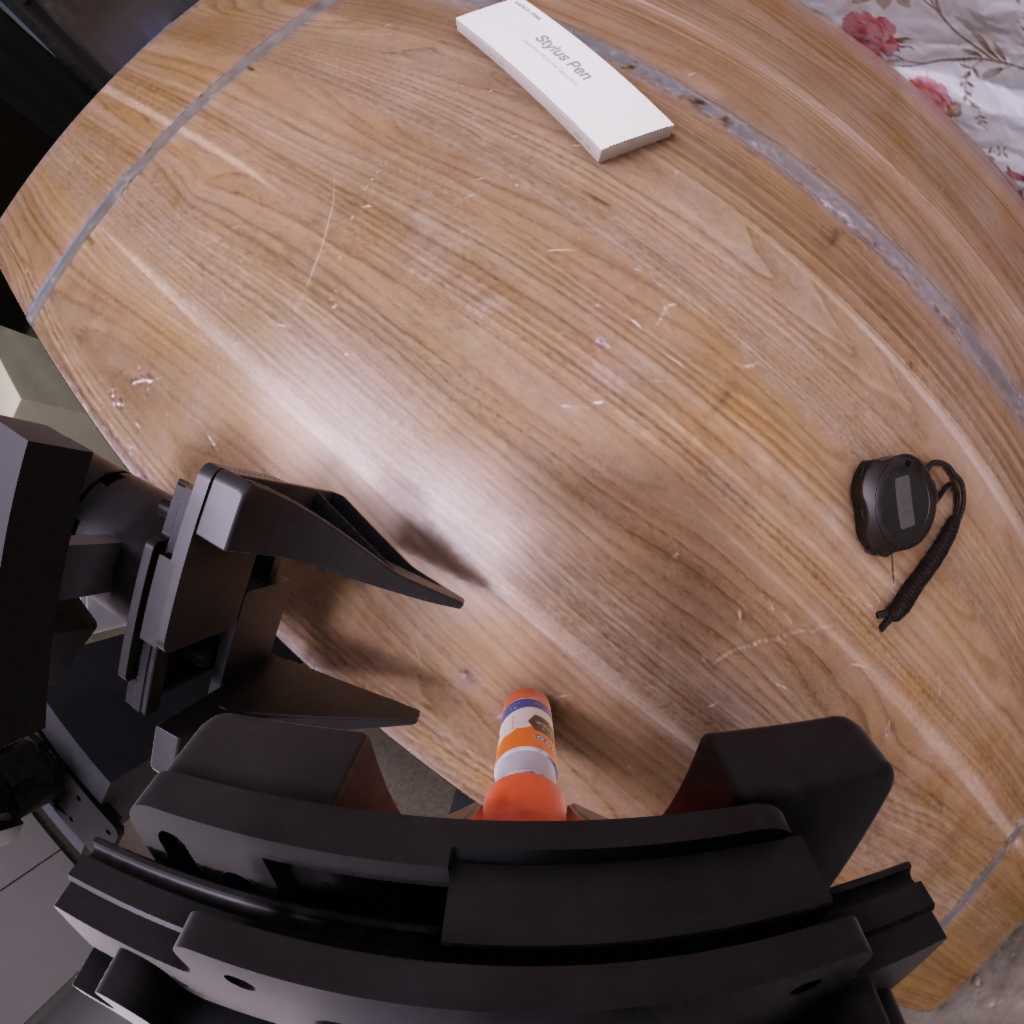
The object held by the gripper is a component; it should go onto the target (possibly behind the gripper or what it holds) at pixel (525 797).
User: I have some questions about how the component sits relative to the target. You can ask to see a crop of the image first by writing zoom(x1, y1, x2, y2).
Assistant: zoom(400, 660, 610, 870)
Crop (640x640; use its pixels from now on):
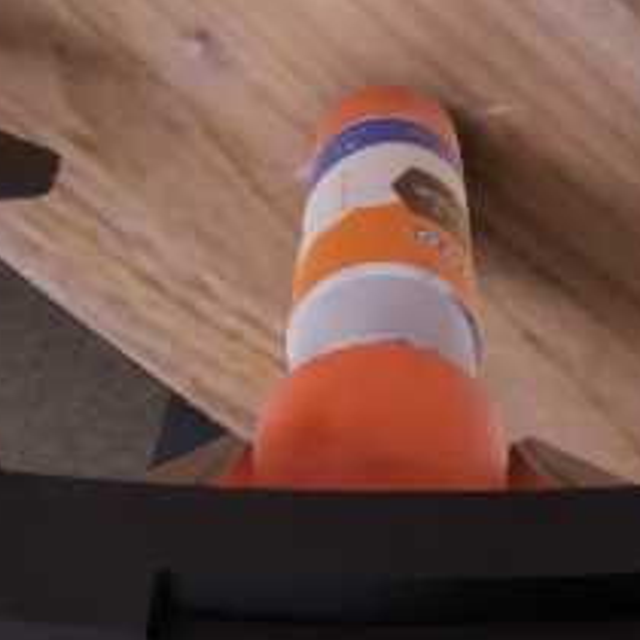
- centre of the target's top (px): (382, 418)
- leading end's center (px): (378, 445)
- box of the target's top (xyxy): [285, 336, 479, 494]
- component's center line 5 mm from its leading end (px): (378, 468)
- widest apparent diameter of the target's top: 195 px
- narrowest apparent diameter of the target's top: 157 px
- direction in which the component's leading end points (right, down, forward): [0.02, 0.03, 1.00]
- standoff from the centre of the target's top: 24 mm
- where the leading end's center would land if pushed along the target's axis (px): (380, 345)
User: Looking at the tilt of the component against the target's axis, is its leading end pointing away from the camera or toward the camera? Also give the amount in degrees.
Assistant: 1° away
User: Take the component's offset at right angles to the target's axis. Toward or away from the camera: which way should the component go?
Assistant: Away from the camera
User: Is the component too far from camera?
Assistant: No
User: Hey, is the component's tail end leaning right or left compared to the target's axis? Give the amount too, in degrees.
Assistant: 1° right
